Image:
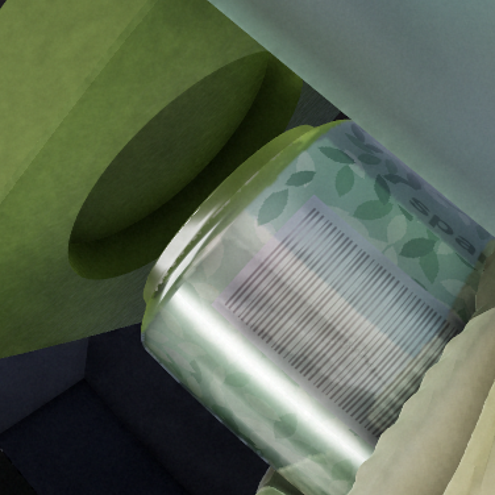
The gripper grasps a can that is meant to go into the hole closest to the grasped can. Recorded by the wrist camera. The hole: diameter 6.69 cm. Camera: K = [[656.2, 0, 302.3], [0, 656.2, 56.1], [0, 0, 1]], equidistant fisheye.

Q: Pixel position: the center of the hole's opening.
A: (194, 173)
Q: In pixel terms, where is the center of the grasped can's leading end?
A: (229, 214)
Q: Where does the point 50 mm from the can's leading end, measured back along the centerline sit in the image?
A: (408, 372)
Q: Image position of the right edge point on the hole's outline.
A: (302, 67)
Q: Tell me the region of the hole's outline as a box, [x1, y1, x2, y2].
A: [67, 50, 302, 279]
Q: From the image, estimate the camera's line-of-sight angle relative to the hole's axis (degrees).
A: 70°
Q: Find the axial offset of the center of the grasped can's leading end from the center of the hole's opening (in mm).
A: 11.9 mm
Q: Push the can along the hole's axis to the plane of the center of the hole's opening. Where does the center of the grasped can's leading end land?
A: (192, 177)
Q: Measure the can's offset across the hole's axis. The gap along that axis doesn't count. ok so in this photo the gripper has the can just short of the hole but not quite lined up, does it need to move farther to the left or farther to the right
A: farther to the right
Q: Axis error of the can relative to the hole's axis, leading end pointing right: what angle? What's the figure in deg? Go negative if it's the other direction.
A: -2
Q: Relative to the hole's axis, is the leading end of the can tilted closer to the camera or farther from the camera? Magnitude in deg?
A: closer, 4°
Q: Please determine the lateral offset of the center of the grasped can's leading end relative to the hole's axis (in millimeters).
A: 1.2 mm
